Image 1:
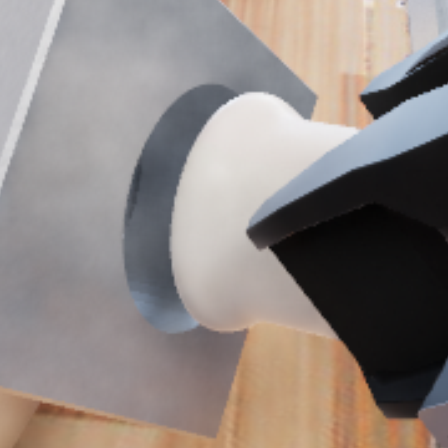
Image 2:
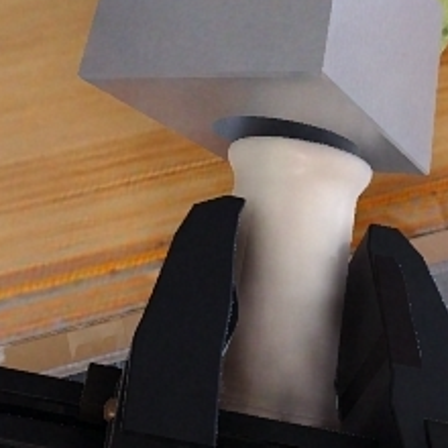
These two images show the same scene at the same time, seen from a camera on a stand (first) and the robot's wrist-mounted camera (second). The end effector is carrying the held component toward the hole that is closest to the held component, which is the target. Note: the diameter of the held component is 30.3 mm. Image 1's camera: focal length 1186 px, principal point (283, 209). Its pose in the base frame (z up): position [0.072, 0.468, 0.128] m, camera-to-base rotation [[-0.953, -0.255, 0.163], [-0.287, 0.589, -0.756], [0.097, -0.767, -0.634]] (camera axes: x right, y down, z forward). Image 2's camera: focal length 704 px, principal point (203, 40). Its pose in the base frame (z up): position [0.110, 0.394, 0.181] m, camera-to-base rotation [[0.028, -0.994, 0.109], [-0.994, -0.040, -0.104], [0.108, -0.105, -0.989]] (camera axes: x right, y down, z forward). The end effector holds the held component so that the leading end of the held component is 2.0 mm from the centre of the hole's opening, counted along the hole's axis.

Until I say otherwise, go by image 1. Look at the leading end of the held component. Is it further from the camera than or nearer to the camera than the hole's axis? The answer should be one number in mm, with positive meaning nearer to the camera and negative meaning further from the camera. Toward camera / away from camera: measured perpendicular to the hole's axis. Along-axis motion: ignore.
-5
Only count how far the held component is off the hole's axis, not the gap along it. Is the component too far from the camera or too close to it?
Too far from the camera, by 5 mm.
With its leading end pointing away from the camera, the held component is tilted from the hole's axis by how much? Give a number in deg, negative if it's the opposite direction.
0
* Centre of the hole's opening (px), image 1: (198, 209)
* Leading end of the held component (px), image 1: (233, 210)
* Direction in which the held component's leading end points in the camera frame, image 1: [-0.87, -0.18, 0.45]
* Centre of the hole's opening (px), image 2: (284, 140)
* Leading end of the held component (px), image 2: (299, 156)
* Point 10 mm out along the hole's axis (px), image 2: (276, 187)
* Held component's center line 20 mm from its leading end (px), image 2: (285, 252)
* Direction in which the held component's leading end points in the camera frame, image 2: [0.20, -0.91, 0.36]
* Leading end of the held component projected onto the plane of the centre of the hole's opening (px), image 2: (301, 147)
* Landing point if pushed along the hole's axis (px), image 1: (220, 207)
